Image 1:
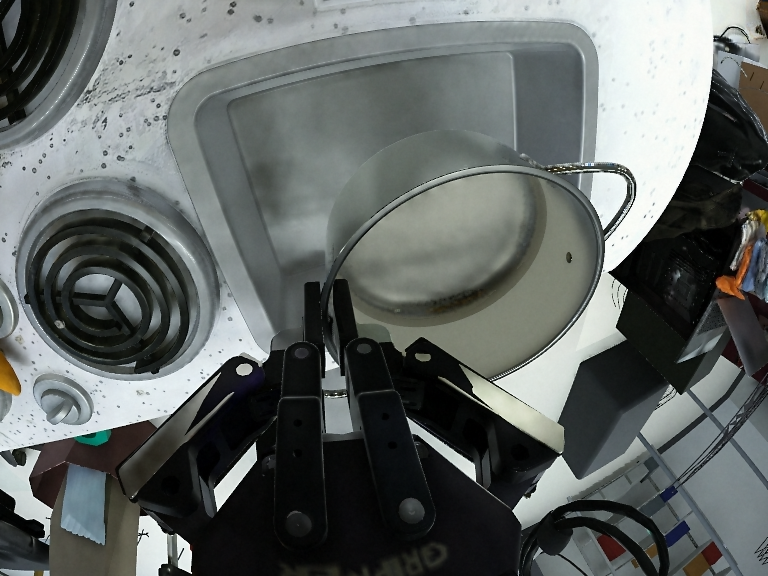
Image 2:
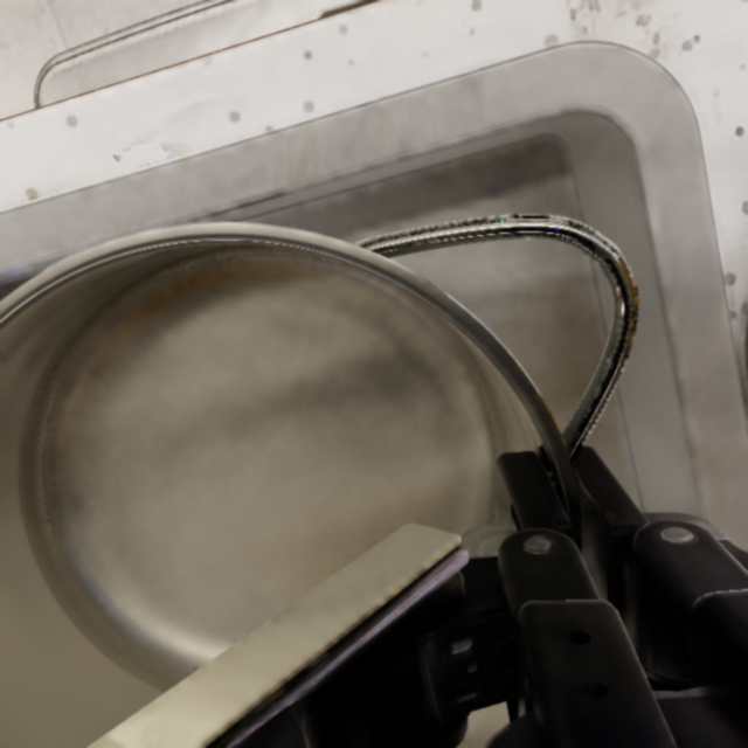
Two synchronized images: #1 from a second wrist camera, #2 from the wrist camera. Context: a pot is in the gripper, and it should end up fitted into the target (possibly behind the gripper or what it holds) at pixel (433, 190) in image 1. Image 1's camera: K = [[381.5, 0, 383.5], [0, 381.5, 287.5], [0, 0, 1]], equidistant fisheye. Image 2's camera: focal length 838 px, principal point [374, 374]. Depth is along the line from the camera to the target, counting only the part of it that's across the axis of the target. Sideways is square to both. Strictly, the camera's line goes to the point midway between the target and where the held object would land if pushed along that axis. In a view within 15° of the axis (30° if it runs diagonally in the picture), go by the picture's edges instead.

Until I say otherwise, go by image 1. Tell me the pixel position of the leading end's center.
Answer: [435, 229]
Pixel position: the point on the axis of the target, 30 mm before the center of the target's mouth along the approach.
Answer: [457, 210]
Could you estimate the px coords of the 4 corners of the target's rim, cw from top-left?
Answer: [188, 104], [584, 43], [571, 255], [282, 348]
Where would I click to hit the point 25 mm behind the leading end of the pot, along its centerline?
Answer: [449, 257]
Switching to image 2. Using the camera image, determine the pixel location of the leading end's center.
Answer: [274, 472]
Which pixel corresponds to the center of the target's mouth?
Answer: [276, 491]
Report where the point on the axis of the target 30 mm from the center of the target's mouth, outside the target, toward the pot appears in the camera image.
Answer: [251, 546]
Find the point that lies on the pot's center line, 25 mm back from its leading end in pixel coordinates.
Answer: [262, 507]
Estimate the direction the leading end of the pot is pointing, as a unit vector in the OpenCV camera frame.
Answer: [0.00, -0.20, 0.98]
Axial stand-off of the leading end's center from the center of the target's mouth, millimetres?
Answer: 19 mm
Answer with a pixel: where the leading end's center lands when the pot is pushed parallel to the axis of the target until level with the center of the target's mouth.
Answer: [289, 441]
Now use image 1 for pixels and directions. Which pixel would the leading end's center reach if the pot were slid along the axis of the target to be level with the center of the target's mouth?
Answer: [422, 215]
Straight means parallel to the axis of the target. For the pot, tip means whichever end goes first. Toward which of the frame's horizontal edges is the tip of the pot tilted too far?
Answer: Toward the top edge
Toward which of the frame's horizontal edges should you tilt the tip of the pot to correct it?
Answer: Toward the bottom edge
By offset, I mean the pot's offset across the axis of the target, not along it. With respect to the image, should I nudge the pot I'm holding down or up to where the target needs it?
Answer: up
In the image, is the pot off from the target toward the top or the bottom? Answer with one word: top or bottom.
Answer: bottom
